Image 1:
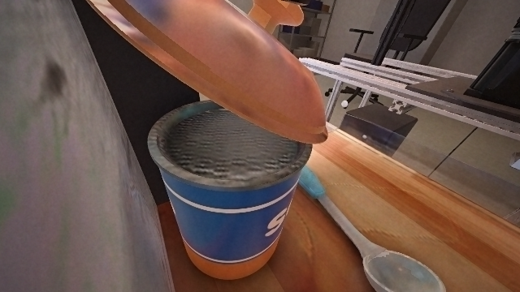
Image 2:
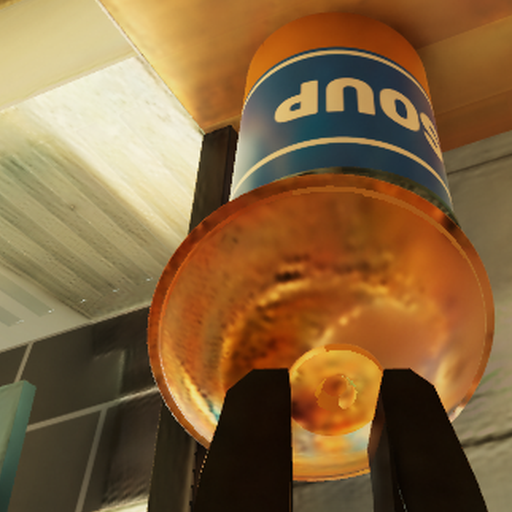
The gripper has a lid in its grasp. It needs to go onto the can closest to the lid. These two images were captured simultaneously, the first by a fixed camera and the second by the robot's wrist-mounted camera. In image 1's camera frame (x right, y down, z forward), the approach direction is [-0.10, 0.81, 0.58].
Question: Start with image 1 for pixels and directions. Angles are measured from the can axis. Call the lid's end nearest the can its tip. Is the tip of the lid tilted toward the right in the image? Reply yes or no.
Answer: no

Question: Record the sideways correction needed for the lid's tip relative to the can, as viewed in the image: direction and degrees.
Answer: Right, 28°

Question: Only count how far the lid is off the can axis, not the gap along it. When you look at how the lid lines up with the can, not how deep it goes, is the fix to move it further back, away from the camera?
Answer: No

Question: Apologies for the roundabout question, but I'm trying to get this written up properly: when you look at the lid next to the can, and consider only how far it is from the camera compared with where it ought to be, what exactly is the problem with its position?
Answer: It's too far from the camera

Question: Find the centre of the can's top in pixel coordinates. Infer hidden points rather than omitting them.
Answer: (236, 127)

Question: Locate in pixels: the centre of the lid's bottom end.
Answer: (238, 63)

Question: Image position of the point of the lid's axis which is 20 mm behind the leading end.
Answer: (270, 7)

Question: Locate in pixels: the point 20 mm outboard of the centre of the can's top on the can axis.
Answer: (237, 80)

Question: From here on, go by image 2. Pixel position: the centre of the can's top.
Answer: (344, 262)

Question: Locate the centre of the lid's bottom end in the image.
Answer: (329, 338)

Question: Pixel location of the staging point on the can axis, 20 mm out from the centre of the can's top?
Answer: (346, 323)

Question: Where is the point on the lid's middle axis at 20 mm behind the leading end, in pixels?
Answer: (335, 383)

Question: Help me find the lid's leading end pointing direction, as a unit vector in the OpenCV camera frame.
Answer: [-0.18, -0.31, 0.93]

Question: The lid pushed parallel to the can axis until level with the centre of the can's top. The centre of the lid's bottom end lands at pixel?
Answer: (328, 261)

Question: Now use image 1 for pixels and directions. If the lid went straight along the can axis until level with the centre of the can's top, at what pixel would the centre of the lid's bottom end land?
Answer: (237, 122)

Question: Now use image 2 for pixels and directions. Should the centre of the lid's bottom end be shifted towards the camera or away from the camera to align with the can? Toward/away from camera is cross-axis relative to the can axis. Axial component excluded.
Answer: away

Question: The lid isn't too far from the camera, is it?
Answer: No, it isn't.
